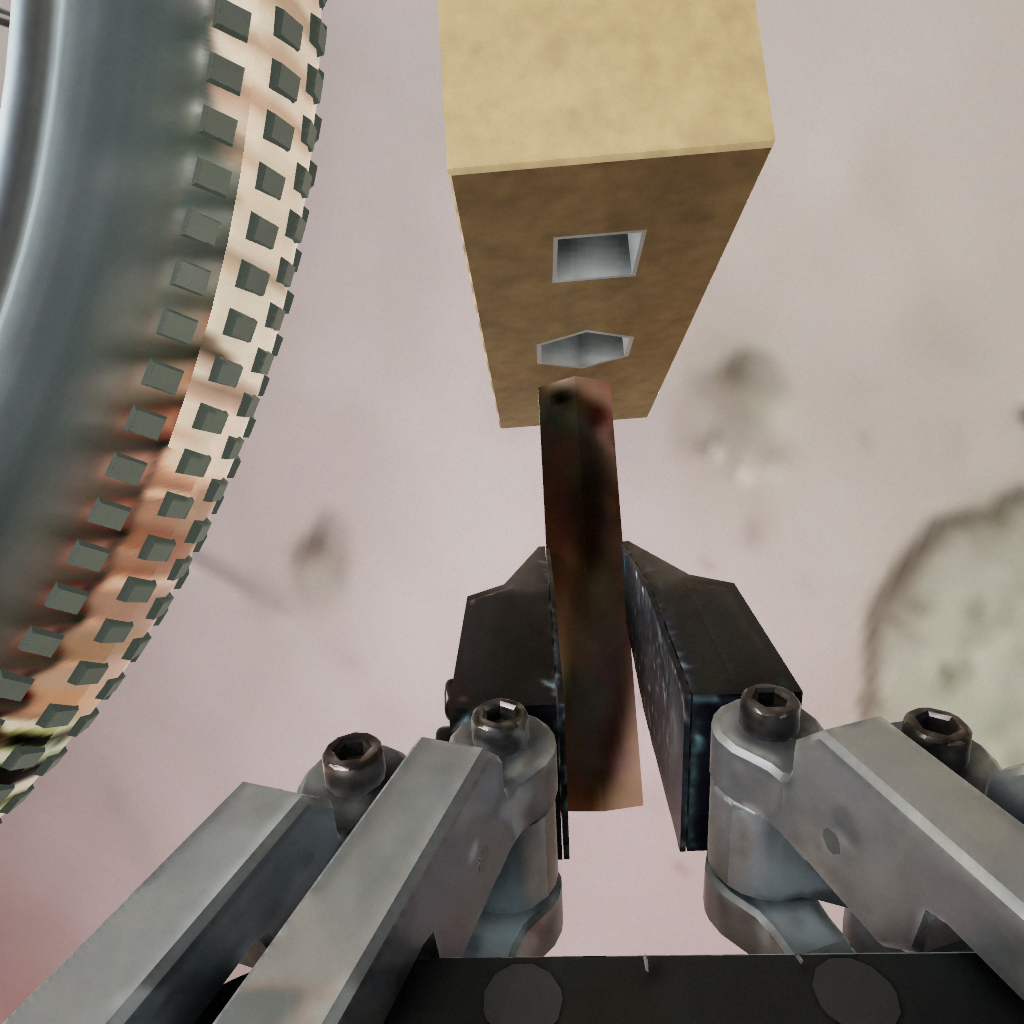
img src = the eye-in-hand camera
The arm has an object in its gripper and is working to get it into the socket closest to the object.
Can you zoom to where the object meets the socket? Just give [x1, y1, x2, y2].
[330, 320, 710, 700]
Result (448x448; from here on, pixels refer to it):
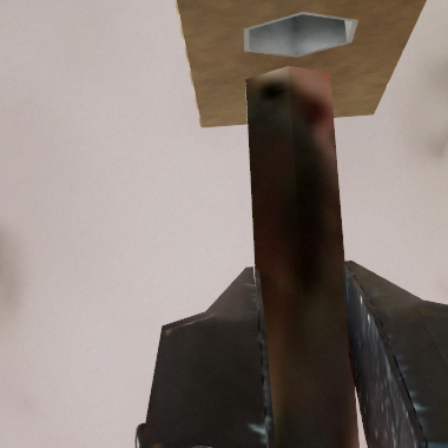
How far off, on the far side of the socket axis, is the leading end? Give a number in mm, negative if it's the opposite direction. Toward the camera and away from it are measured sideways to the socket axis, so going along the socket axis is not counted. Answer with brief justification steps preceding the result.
Leading end at (286, 85), socket at (299, 36)
Gap along the axis ≈ 8.0 mm
Pushed straight in, it lands at (282, 38)
Its miss has a component of 0.5 px farther from the camera
Scale that way ≈ 2.37 px/mm
Offset = 0.5 / 2.37 = 0.2 mm
=> 0.2
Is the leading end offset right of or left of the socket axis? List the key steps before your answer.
Leading end at (286, 85), socket at (299, 36)
Gap along the axis ≈ 8.0 mm
Pushed straight in, it lands at (282, 38)
Its miss has a component of 16.7 px left
Scale that way ≈ 6.14 px/mm
Offset = 16.7 / 6.14 = 2.7 mm
=> Left
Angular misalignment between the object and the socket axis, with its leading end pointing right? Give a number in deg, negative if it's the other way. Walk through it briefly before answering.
Leading end at (286, 85)
50 mm back along its center line: (318, 397)
If it were straight, that would be at (313, 398)
The difference has a component of 5.4 px right
At about 6.73 px/mm, that's 5.4 / 6.73 = 0.8 mm
Its tail end leans asin(0.8 / 50) = 1° that way, so its leading end points left
=> -1
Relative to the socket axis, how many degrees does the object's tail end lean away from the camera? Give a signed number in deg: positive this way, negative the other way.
-5
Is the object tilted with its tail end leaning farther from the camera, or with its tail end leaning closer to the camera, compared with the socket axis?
Closer
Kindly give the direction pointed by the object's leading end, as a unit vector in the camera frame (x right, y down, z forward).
[-0.07, -0.96, 0.26]
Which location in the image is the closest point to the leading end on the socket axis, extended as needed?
(303, 82)
